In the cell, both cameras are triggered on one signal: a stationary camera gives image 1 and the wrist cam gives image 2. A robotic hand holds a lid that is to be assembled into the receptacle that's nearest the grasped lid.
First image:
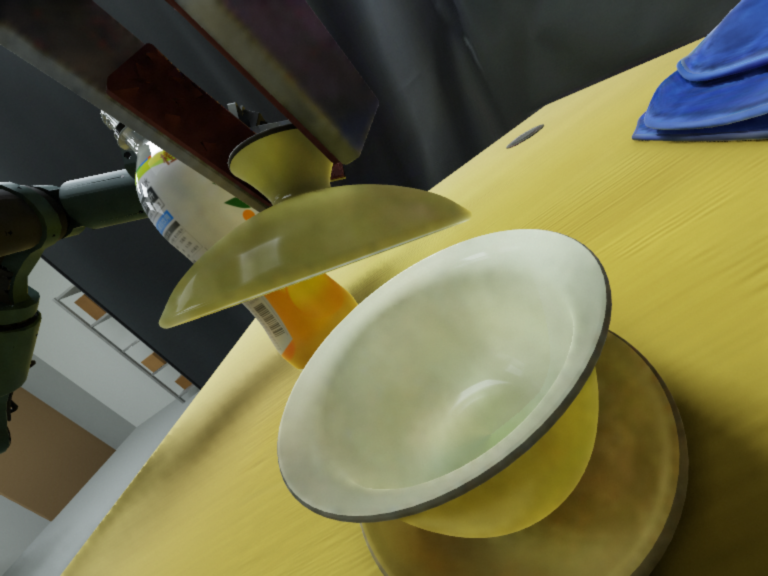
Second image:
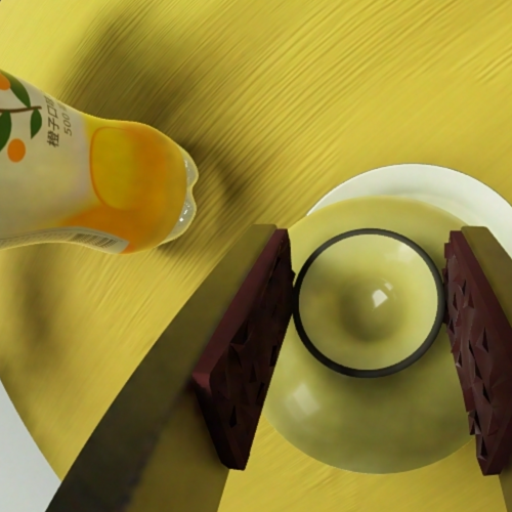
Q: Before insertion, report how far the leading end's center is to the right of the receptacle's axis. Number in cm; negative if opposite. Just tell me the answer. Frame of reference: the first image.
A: -0.73
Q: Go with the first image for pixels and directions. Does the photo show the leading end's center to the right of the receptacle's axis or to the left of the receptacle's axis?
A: Left
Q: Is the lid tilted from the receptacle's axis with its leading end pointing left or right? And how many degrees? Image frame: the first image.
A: 18° left
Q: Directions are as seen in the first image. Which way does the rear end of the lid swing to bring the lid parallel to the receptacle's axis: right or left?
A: Left
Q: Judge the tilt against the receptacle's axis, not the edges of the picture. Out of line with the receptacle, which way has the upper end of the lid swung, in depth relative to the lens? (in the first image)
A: Away from the lens
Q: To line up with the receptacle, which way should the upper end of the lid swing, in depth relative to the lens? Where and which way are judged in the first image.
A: Toward the lens
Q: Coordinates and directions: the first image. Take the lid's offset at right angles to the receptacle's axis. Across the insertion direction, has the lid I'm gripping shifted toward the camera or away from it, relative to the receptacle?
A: It has shifted away from the camera.
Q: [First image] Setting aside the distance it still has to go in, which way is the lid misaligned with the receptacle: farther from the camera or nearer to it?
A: Farther
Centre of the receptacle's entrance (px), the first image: (410, 327)
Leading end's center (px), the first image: (330, 270)
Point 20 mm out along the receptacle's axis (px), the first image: (367, 271)
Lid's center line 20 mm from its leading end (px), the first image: (302, 196)
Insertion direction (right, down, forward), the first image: [0.57, 0.75, 0.32]
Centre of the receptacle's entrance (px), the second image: (411, 303)
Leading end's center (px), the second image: (377, 327)
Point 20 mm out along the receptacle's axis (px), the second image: (410, 313)
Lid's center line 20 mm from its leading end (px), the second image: (371, 311)
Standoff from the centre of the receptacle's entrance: 2.52 cm
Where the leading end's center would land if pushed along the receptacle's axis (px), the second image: (386, 312)
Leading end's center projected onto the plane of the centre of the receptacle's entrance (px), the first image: (385, 337)
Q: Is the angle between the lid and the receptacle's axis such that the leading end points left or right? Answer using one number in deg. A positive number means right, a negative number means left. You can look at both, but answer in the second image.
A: -3
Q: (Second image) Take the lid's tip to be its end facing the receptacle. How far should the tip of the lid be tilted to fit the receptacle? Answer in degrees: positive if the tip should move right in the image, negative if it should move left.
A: +3°
